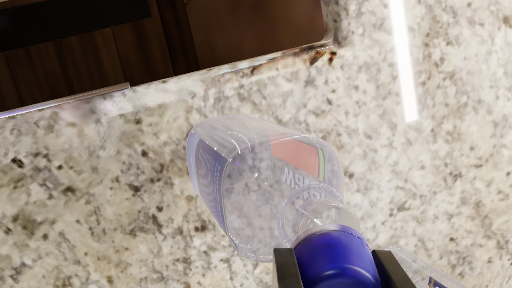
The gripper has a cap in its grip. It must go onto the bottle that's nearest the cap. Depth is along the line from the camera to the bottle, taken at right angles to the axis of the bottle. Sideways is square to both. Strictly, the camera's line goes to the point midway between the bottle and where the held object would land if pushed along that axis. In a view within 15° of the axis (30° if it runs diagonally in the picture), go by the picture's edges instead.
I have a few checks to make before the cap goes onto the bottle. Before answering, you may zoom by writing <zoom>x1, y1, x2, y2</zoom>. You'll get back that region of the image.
<zoom>250, 118, 420, 288</zoom>
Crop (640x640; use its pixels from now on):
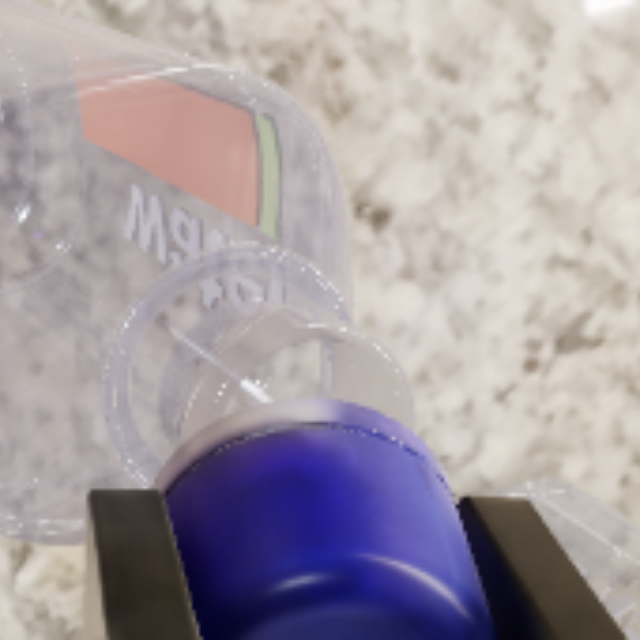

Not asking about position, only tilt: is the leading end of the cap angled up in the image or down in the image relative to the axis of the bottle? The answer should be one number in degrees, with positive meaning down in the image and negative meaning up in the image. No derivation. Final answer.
-25

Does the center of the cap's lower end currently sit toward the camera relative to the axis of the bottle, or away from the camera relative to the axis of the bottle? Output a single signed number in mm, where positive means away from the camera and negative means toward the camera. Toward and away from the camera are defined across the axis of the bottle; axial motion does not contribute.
-2

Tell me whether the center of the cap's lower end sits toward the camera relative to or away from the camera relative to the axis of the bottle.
Toward

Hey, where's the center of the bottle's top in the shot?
[310, 438]

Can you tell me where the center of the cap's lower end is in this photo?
[296, 520]

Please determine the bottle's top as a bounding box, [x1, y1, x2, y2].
[201, 323, 416, 552]

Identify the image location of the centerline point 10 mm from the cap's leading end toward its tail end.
[311, 592]

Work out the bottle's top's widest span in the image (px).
236

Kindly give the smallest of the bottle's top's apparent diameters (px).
201

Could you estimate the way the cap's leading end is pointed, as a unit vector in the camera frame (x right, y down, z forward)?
[0.00, -0.45, 0.89]

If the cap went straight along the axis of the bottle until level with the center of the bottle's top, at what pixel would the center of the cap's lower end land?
[253, 483]
